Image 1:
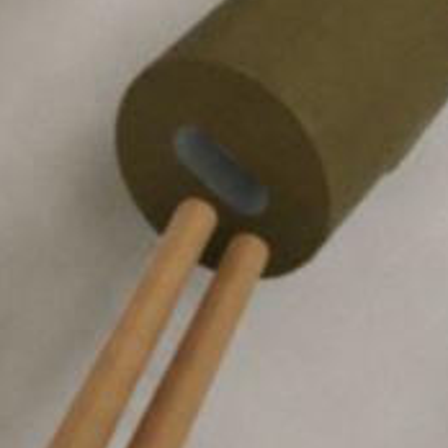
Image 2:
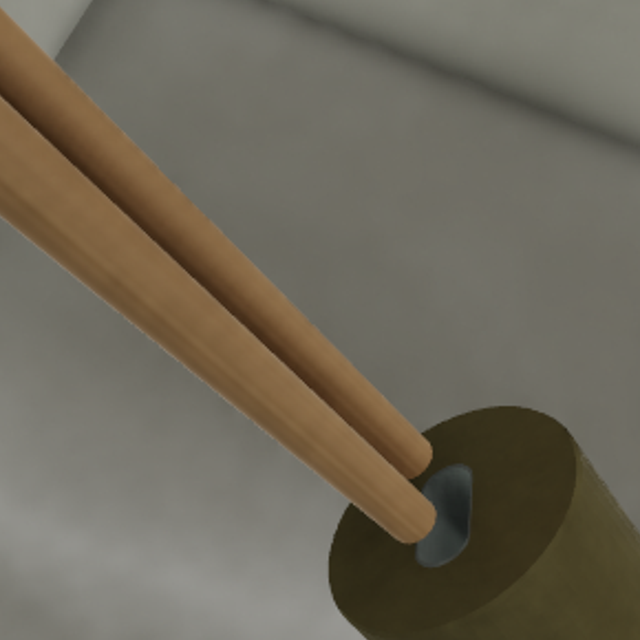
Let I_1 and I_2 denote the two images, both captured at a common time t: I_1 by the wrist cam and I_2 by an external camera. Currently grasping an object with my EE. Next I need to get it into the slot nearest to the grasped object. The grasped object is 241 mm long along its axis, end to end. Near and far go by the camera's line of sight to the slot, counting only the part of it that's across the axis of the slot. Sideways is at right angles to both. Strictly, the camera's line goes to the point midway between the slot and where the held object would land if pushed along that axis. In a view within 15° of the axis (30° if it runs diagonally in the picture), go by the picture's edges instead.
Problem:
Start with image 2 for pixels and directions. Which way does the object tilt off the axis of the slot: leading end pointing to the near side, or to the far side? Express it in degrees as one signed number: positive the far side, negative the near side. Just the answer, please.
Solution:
11
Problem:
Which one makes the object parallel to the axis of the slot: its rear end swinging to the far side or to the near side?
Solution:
far side
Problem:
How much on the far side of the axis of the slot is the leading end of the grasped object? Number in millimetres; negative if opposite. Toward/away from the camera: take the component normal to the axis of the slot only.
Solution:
-5.9
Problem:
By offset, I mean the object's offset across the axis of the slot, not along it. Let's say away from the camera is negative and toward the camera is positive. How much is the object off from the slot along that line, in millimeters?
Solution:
+5.9 mm
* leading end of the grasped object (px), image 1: [226, 227]
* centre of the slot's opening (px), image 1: [219, 171]
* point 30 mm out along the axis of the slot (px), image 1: [83, 307]
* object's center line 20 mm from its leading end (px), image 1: [168, 343]
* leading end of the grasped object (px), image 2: [417, 494]
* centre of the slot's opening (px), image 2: [444, 514]
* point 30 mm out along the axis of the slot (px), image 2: [278, 319]
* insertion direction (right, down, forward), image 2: [0.60, 0.58, 0.55]
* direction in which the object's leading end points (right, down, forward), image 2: [0.60, 0.42, 0.68]
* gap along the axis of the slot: 8.7 mm
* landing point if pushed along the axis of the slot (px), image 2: [461, 545]
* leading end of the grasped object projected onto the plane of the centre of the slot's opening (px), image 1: [261, 189]
